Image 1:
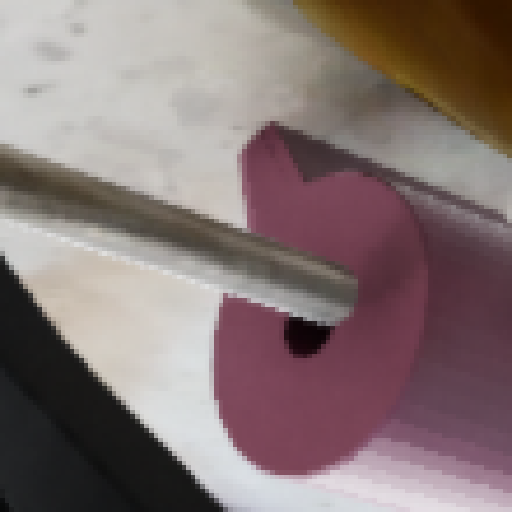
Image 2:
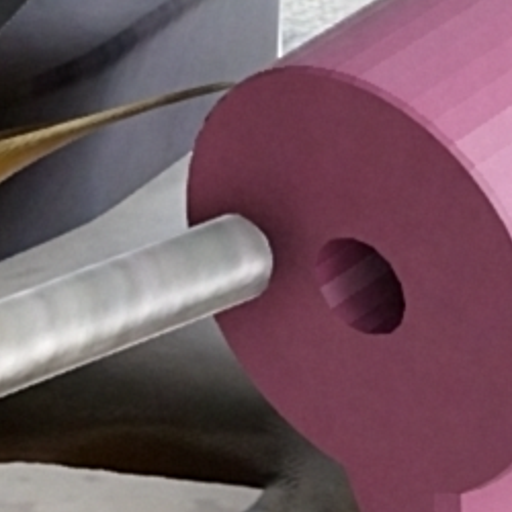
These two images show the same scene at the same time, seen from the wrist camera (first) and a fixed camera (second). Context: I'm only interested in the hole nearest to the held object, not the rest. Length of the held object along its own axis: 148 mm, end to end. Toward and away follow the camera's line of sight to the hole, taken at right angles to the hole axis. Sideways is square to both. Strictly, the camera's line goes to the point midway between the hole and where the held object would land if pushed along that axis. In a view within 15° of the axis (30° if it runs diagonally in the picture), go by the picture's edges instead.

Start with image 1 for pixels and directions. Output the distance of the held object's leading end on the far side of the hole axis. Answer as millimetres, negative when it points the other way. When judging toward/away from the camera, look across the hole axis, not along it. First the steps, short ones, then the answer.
Image 1: leading end at (340, 296), hole at (310, 321)
Image 2: leading end at (253, 251), hole at (360, 286)
Let g be the gap along the axis, d the offset away from image 1's camera, and s the offset downward in image 1
s ≈ -4.2 mm
In image 1 it looks -2.5 mm out along the axis: 0.78 g + 0.62 d + 0.01 s = -2.5
In image 2 it looks -7.7 mm across the axis (down is positive): 0.99 d - 0.12 s = -7.7
Solving: g = 3.4 mm, d = -8.3 mm
Final answer: -8.3
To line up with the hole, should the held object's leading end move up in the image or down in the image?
down
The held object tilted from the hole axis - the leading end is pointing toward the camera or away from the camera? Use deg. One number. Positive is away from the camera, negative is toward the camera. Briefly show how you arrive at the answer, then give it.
If it were straight, the held object would be seen about 51° from end-on
It's seen about 40° from end-on
Its back end leans 51 - 40 = 11° toward the camera, so its leading end points away from the camera
Final answer: 11
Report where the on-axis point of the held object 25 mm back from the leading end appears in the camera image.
(203, 244)
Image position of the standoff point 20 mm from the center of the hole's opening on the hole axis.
(186, 280)
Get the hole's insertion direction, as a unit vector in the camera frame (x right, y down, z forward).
[0.86, 0.29, 0.42]
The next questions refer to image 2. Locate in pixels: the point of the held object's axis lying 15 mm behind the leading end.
(118, 300)
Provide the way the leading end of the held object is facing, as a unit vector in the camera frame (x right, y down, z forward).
[0.77, -0.27, 0.57]
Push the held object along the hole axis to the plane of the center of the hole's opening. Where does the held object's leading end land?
(279, 234)
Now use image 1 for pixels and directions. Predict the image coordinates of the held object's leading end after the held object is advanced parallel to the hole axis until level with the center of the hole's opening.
(361, 304)
